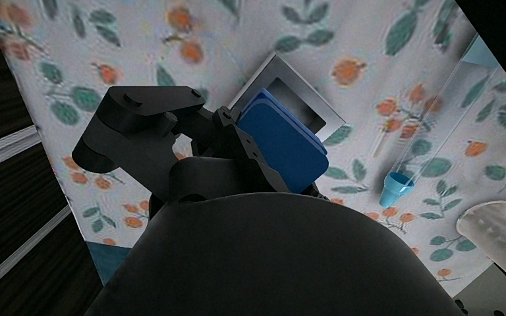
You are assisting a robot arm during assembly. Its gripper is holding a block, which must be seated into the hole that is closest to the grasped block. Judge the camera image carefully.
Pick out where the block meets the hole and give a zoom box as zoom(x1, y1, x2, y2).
zoom(190, 60, 370, 240)
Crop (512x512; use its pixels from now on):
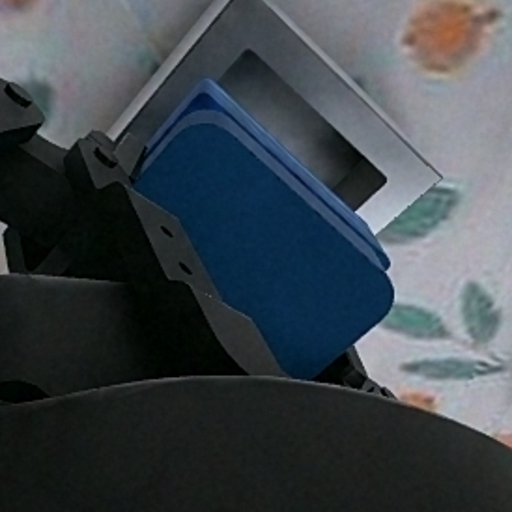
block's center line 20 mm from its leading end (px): (214, 256)
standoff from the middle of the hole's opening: 34 mm
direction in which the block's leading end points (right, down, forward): [0.06, -0.41, 0.91]
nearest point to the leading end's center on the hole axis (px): (257, 231)
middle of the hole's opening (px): (252, 187)
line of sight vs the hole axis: 22.7 degrees
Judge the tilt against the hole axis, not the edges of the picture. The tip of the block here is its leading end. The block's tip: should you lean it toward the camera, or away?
toward
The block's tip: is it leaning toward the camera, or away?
away
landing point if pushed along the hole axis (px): (215, 186)
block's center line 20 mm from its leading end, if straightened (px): (214, 264)
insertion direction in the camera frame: [0.05, -0.51, 0.86]
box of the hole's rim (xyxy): [118, 45, 390, 300]
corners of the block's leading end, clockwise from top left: (206, 73), (369, 224), (222, 360), (66, 237)
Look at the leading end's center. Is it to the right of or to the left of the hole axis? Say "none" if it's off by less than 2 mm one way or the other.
left
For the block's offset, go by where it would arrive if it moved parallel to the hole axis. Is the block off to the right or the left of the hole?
It's off to the left.
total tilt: 6.5 degrees
